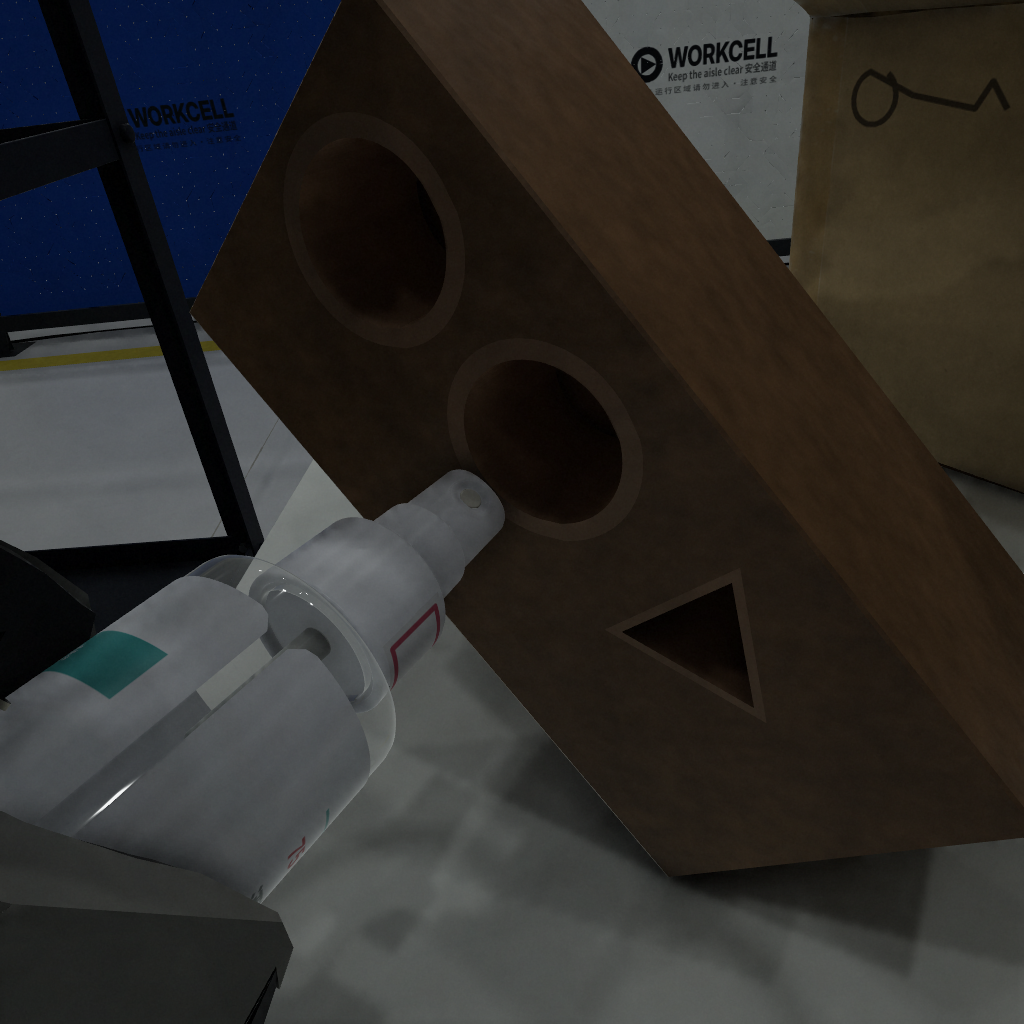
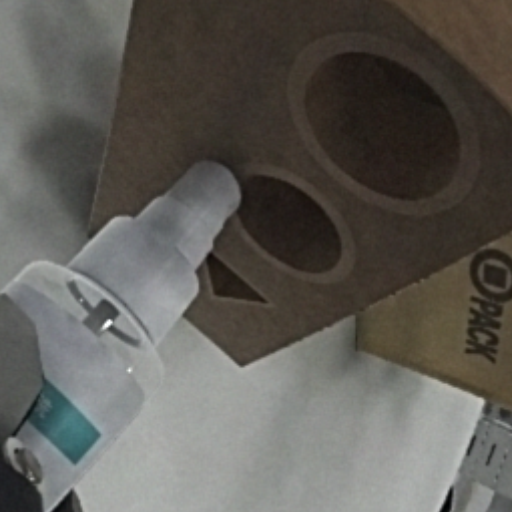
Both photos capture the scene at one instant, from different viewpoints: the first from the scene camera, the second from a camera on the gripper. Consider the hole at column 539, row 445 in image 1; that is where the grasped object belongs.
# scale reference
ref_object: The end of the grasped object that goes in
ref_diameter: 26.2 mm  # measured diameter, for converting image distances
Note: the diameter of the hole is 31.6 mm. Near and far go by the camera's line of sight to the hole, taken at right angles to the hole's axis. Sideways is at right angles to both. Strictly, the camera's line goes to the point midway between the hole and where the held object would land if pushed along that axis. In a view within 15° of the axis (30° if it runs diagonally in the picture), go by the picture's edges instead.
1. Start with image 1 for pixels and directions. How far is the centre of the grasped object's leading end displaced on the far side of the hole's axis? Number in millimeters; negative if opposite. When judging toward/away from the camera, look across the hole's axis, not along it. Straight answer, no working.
19.5
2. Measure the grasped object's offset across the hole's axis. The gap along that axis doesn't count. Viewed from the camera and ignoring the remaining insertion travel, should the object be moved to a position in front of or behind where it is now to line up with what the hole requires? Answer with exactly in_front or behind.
in_front
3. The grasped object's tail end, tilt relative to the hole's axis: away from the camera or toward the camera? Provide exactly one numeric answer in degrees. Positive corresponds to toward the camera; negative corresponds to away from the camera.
-1
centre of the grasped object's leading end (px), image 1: (474, 501)
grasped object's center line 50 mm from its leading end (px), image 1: (286, 669)
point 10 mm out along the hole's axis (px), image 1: (509, 471)
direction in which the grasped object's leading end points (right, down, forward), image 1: [0.52, -0.50, 0.69]
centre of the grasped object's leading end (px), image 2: (219, 182)
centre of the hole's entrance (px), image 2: (285, 226)
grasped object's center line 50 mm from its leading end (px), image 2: (90, 328)
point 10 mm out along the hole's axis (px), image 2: (266, 253)
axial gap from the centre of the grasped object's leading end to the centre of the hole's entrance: 2.3 mm
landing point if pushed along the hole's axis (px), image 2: (223, 176)
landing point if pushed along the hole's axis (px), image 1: (480, 495)
